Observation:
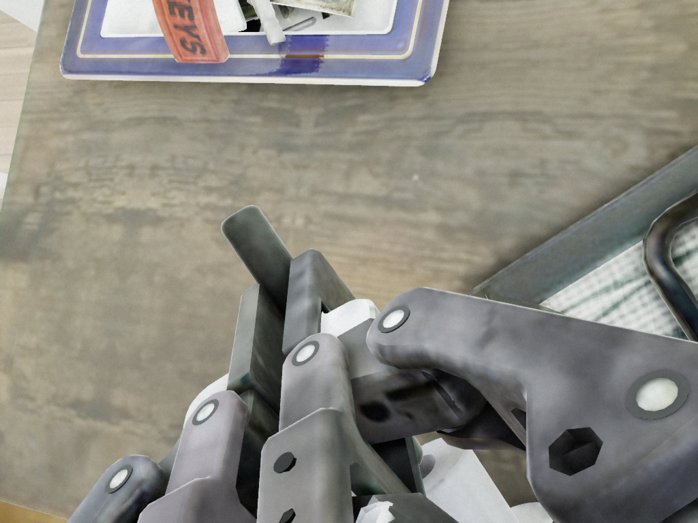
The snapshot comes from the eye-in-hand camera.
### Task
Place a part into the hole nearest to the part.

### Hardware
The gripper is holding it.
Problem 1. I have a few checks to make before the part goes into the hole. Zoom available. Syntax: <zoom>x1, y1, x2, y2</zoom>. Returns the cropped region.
<zoom>360, 423, 460, 523</zoom>
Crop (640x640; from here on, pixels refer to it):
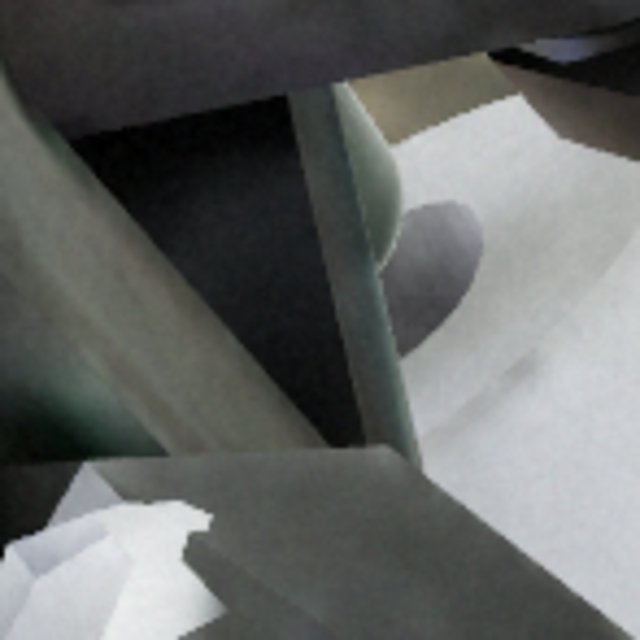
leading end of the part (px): (312, 282)
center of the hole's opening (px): (355, 309)
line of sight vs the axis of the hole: 70°
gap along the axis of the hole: 2.6 mm
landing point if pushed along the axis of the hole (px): (350, 340)
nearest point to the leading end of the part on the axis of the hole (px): (317, 252)
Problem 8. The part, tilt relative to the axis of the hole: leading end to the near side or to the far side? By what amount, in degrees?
0°
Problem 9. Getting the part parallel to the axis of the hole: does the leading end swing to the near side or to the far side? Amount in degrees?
0°
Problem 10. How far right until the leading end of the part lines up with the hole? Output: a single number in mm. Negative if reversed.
0.8
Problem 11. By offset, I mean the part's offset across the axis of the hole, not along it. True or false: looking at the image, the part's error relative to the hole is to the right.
False
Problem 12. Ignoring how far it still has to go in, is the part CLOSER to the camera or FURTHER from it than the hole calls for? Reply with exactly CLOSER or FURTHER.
CLOSER
